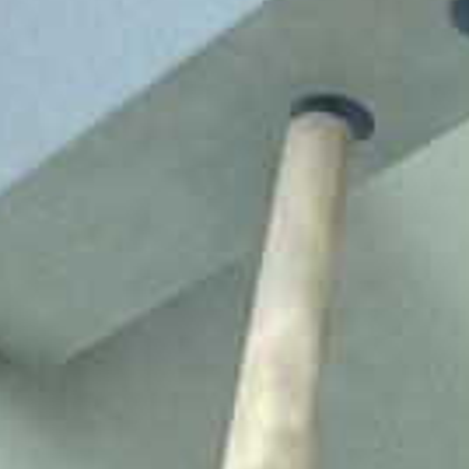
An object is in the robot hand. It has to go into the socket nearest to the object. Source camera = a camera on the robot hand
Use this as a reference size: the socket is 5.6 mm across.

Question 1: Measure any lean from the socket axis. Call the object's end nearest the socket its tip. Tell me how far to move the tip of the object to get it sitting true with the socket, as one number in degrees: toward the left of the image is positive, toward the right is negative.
-2°
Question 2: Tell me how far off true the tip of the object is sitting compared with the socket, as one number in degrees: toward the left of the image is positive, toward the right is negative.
2°
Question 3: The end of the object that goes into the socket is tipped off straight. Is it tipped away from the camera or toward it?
away
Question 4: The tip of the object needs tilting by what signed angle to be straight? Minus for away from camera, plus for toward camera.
+10°
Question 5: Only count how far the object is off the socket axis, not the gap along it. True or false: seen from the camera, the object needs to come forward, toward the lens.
False
